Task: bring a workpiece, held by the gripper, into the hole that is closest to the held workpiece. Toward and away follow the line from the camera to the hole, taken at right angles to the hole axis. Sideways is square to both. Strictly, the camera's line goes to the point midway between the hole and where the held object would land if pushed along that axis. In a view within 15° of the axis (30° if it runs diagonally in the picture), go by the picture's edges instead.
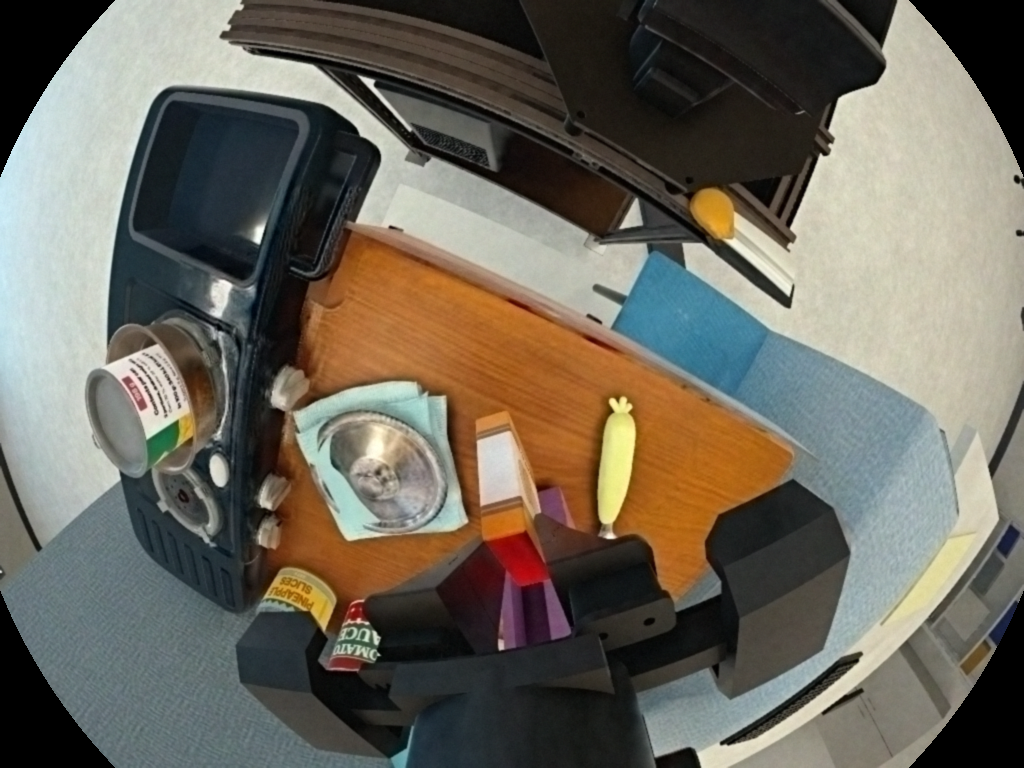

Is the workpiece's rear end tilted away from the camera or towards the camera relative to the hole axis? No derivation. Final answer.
Towards
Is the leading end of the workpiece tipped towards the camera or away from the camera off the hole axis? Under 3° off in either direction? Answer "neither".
Away
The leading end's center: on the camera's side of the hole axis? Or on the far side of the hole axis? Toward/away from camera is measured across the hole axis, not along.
Far side
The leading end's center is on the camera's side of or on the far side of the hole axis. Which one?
Far side
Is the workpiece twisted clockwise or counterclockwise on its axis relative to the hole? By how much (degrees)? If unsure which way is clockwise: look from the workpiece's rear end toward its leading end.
Counterclockwise, 1°
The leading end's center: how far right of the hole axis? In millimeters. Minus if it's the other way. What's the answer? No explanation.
+20.1
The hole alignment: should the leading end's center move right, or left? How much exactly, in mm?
Left, 20.1 mm
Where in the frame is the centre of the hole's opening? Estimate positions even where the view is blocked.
[528, 596]
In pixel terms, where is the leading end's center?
[526, 523]
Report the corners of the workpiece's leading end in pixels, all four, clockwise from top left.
[504, 477], [532, 469], [554, 579], [518, 587]
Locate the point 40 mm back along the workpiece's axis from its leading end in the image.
[502, 477]
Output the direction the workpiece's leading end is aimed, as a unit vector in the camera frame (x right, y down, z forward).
[0.30, 0.77, 0.57]
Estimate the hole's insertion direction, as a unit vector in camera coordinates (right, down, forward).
[0.32, 0.80, 0.51]
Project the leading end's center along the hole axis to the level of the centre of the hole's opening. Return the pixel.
[542, 553]
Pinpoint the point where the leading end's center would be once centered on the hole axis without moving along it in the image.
[508, 570]
